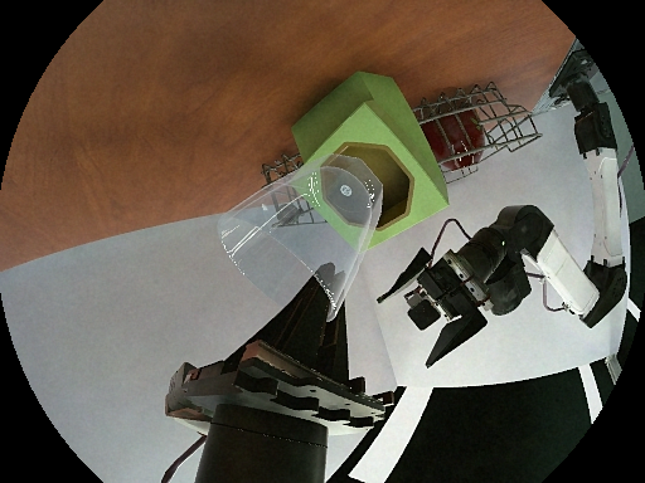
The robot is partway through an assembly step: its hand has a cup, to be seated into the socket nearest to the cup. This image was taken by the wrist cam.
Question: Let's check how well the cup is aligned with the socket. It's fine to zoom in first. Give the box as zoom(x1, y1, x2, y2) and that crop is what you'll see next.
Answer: zoom(220, 70, 460, 310)
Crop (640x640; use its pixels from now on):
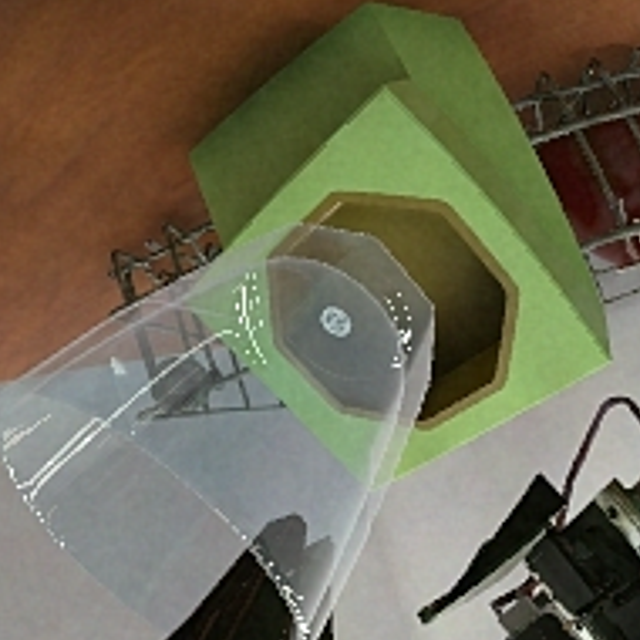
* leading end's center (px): (338, 318)
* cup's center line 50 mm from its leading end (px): (245, 422)
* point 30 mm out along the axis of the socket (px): (358, 365)
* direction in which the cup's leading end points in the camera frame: [0.52, -0.65, 0.56]
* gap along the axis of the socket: 11.7 mm
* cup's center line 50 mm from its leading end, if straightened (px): (269, 410)
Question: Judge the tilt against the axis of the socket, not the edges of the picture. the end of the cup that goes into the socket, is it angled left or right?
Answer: right
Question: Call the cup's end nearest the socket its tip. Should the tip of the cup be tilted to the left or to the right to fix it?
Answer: The tip should be tilted to the left.
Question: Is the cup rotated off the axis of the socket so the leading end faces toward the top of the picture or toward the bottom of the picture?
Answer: up
